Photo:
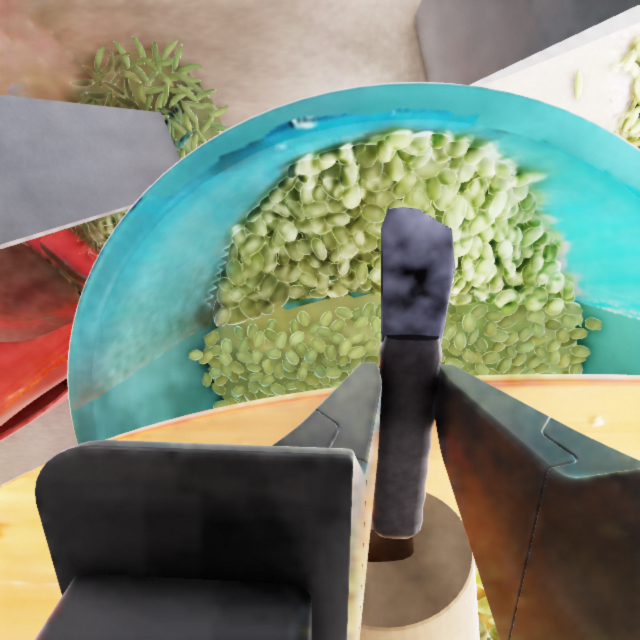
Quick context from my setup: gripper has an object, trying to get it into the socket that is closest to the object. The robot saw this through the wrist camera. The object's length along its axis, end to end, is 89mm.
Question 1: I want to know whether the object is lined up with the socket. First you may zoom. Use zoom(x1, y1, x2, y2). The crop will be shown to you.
zoom(280, 360, 540, 620)
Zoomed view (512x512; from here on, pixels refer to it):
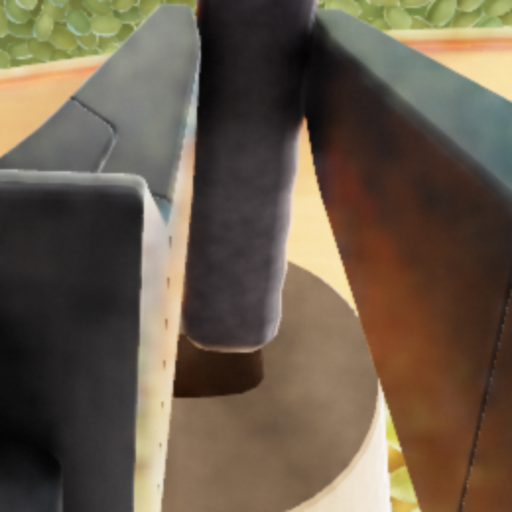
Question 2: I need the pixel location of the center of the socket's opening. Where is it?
(206, 362)
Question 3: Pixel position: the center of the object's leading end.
(225, 339)
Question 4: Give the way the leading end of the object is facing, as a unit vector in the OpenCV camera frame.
[-0.01, 0.92, 0.39]
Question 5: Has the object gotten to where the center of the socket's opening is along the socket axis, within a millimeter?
no
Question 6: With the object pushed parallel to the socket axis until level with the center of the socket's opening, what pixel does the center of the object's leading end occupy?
(230, 377)
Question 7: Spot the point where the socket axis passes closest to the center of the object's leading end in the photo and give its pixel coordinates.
(200, 325)
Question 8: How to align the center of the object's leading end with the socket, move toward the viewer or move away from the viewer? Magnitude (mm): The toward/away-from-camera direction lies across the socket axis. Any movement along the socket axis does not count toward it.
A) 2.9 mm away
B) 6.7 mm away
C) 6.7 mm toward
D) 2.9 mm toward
A
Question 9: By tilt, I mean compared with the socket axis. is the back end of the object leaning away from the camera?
no
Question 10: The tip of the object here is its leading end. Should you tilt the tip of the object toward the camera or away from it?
toward
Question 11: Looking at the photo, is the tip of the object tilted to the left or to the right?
To the left.
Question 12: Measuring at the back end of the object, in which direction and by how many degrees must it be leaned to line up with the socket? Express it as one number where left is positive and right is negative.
+10°
